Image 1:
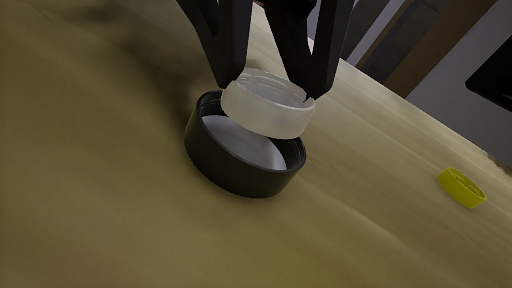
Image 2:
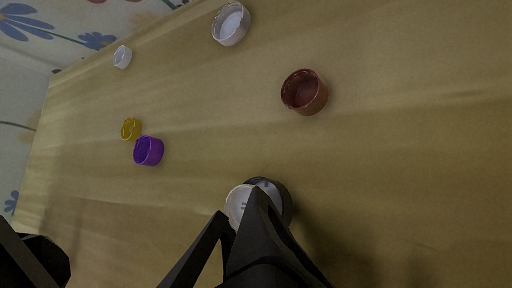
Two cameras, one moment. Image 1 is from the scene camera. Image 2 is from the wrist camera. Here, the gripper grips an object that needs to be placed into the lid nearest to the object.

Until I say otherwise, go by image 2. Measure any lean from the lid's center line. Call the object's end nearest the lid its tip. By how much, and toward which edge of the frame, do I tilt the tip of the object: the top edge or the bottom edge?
2° toward the bottom edge

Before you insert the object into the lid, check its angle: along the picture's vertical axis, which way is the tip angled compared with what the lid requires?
Up

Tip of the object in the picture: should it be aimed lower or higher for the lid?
lower

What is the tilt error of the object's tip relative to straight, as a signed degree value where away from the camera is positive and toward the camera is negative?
+9°

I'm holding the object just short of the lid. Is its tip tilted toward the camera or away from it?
Away from the camera.

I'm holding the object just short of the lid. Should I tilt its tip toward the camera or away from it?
Toward the camera.
